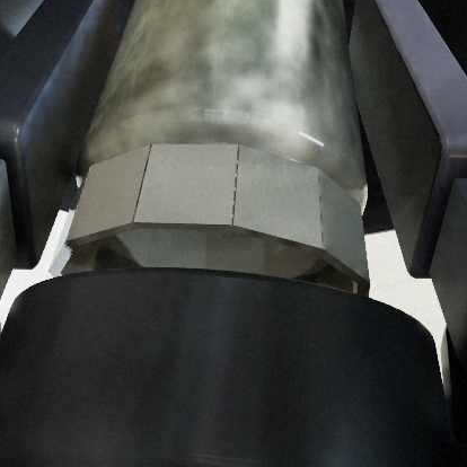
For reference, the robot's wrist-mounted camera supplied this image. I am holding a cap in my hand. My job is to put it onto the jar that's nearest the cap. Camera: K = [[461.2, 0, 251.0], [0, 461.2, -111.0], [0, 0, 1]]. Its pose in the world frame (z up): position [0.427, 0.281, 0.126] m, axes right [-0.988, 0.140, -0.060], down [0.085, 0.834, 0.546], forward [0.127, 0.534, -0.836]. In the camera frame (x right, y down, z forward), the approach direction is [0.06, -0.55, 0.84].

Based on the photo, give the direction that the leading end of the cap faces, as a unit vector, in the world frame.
[0.00, -0.05, -1.00]
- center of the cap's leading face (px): (221, 333)
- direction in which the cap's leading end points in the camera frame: [0.06, -0.59, 0.81]
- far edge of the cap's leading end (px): (215, 372)
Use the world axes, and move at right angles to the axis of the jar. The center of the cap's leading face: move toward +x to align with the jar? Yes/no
yes
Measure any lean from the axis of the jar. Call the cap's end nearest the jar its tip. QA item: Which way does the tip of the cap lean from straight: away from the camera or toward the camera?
The tip leans 2.8° toward the camera.
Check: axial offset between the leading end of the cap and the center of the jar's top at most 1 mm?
no
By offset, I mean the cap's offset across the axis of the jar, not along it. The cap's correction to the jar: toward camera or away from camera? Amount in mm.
Away from camera, 3.2 mm.
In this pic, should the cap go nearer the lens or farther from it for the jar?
Farther
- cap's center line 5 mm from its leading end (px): (216, 401)
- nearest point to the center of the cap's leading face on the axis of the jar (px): (204, 340)
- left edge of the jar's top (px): (51, 276)
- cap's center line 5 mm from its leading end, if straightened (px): (215, 401)
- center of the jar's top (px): (209, 293)
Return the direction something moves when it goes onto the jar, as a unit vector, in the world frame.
[0.00, 0.00, -1.00]
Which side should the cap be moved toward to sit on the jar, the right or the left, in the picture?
left
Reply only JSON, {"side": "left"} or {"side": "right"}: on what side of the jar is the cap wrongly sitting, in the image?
{"side": "right"}
